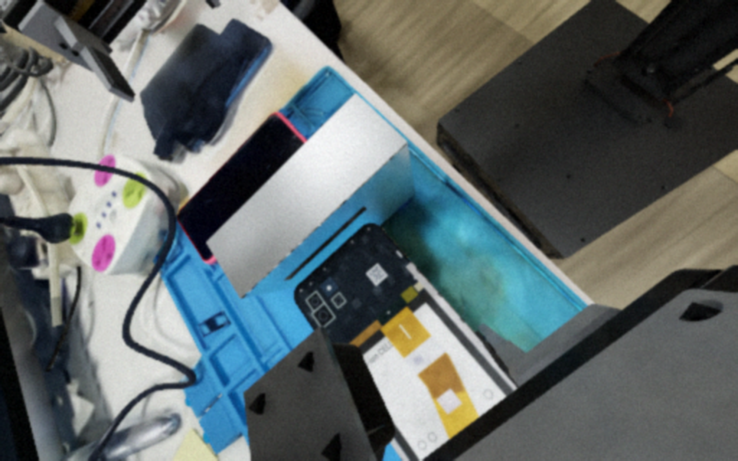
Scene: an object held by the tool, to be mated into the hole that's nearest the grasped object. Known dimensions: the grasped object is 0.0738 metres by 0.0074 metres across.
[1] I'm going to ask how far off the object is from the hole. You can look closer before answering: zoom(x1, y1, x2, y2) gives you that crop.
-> zoom(130, 81, 510, 461)
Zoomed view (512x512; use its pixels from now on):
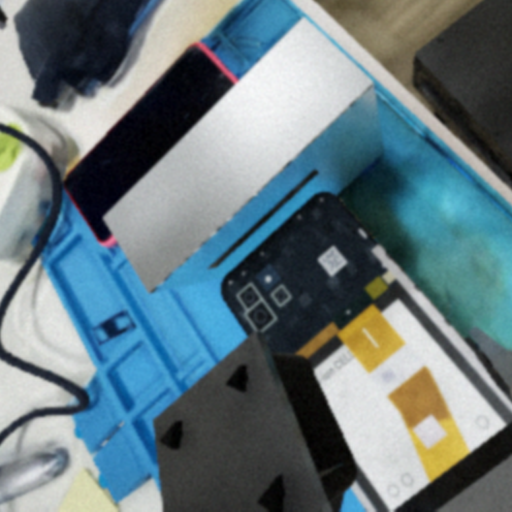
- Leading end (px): (271,236)
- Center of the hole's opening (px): (263,220)
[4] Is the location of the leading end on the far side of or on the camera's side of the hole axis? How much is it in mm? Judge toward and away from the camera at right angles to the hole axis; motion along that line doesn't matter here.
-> Can't tell exactly from this view: somewhere between 16 mm to the camera's side and 2 mm to the camera's side. A closer look or another angle would help.
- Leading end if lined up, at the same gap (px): (275,236)
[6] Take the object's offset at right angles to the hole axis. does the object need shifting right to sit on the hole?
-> yes
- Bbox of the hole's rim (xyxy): [206, 168, 319, 269]
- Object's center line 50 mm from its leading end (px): (337,322)
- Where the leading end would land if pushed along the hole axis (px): (258,220)
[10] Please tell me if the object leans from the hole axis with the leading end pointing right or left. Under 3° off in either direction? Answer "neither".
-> neither
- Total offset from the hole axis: 5 mm
